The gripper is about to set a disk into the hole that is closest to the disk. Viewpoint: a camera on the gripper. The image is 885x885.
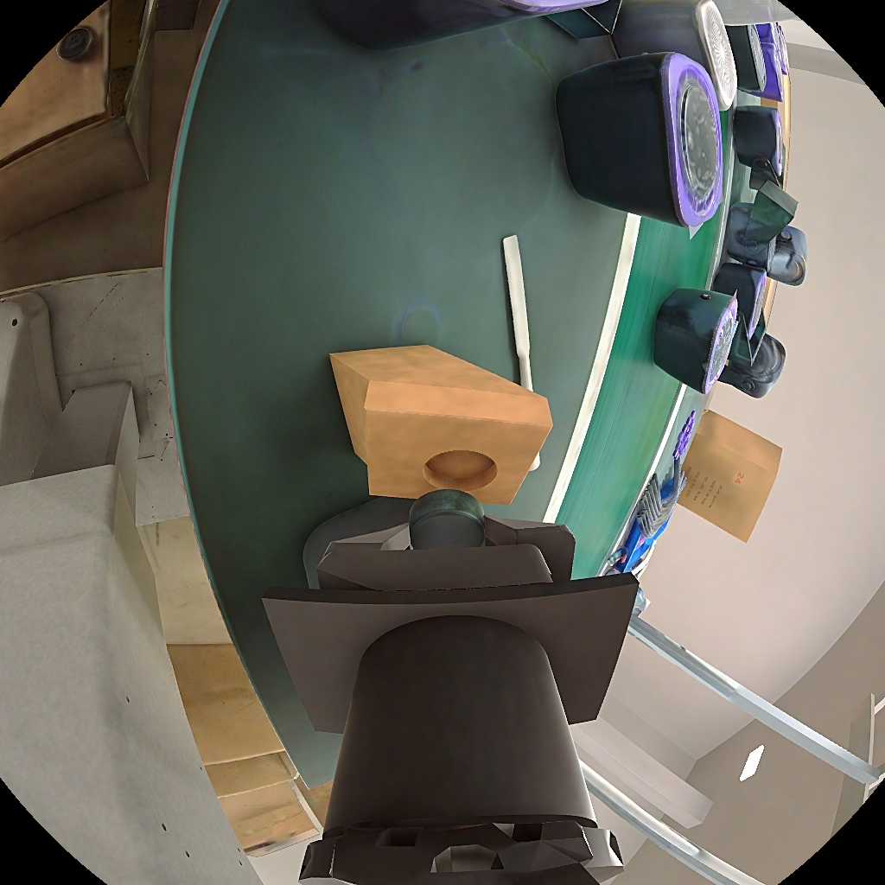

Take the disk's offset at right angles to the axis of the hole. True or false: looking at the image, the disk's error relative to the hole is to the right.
False

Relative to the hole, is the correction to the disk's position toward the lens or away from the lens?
Toward the lens

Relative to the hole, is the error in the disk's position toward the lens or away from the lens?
Away from the lens

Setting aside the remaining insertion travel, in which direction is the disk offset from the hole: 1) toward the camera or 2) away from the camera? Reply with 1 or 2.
2

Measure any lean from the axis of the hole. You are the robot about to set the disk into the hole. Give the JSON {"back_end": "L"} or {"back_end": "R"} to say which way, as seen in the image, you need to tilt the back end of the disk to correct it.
{"back_end": "L"}

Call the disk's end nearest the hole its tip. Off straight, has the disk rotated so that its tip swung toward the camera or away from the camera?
Away from the camera

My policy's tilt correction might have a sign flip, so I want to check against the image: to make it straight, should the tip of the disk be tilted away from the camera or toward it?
The tip should be tilted toward the camera.

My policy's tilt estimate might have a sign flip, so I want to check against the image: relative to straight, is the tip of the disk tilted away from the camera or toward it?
The tip is tilted away from the camera.
